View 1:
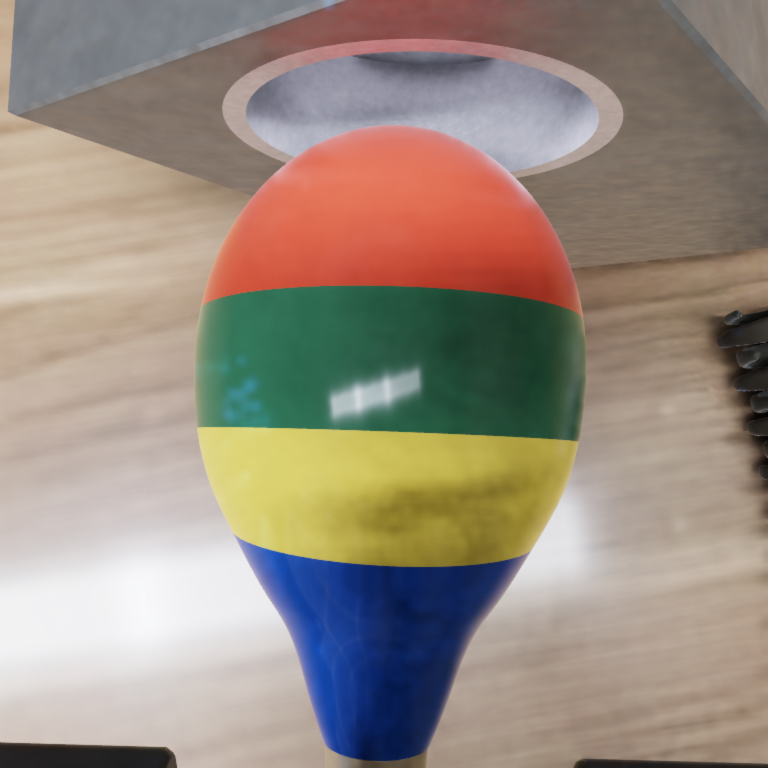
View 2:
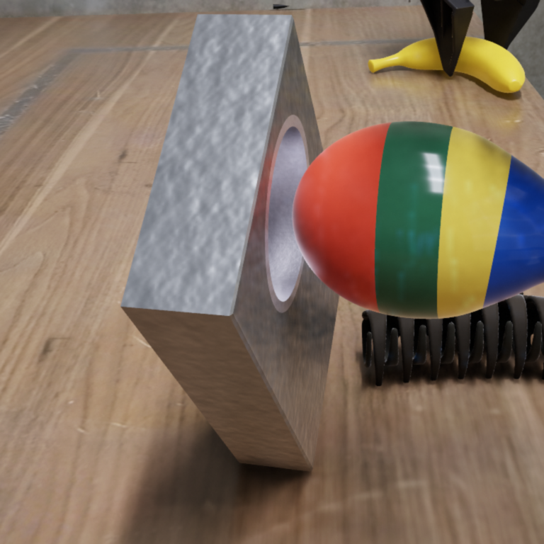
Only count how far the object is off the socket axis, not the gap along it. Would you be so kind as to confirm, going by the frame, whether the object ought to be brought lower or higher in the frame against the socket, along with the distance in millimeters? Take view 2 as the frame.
Lower, 2 mm

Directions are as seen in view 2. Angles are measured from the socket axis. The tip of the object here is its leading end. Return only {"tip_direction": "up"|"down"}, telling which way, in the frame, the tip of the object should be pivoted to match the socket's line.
{"tip_direction": "down"}

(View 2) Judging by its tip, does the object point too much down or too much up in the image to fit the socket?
up

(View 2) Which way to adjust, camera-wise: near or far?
Far.
